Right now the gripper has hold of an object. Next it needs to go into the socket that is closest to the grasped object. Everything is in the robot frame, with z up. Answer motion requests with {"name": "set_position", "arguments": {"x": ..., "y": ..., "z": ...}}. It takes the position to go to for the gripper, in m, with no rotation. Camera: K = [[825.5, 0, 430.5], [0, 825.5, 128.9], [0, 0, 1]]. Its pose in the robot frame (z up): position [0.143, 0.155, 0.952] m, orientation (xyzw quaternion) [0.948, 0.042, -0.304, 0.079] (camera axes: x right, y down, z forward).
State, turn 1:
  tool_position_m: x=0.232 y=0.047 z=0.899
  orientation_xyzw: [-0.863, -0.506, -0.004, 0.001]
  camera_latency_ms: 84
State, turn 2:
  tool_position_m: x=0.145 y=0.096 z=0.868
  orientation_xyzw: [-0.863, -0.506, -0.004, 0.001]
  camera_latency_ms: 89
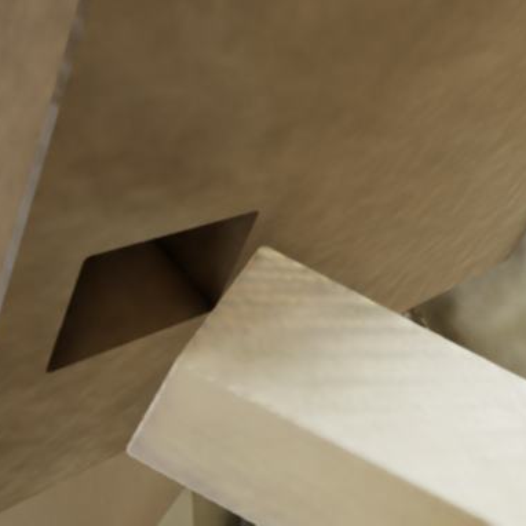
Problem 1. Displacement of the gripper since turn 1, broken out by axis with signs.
x=-0.087 y=0.049 z=-0.031
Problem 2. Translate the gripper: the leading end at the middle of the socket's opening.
{"name": "set_position", "arguments": {"x": 0.140, "y": 0.099, "z": 0.868}}
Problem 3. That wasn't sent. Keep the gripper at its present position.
{"name": "set_position", "arguments": {"x": 0.145, "y": 0.096, "z": 0.868}}
